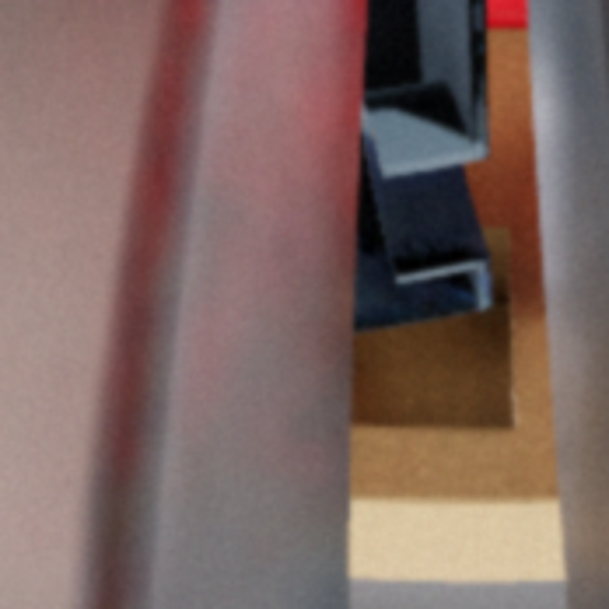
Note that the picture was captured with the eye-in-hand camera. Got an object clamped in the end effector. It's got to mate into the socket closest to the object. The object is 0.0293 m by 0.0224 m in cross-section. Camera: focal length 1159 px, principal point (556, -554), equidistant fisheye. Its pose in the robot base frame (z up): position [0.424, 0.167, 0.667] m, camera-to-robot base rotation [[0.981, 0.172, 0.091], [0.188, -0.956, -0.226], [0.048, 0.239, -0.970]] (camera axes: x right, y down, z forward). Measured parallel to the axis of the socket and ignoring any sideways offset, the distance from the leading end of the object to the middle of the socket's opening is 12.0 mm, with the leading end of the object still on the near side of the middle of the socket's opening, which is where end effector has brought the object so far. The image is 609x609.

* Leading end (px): (380, 236)
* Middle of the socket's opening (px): (406, 321)
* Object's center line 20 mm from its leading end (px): (368, 151)
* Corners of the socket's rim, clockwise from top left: (314, 222), (509, 227), (516, 428), (288, 421)
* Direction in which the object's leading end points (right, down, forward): [-0.03, 0.95, 0.31]
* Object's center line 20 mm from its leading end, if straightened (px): (368, 142)
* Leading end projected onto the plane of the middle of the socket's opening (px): (386, 284)
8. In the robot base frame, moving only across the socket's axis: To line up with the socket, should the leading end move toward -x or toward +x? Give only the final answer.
+x
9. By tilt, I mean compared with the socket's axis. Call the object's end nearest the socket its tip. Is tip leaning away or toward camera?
away
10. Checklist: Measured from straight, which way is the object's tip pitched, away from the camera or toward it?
The tip is pitched 4° away from the camera.
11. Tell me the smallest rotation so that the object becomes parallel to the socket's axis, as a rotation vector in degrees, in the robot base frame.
[-4, -1, 0]
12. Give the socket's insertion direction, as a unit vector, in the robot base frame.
[0.17, -0.99, 0.00]
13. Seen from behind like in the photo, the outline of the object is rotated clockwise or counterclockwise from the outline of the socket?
counterclockwise
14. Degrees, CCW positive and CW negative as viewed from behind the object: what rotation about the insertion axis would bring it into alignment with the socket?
-15°
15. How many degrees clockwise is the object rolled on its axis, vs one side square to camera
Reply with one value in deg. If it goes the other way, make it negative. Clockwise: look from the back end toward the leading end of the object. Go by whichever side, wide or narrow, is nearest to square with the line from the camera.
-5
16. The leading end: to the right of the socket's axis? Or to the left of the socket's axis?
Left
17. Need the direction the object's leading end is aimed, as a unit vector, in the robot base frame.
[0.17, -0.98, -0.08]
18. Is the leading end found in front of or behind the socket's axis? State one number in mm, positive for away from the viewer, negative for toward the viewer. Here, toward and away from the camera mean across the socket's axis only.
6.8
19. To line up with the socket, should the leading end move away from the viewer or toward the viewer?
Toward
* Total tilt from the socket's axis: 4 degrees
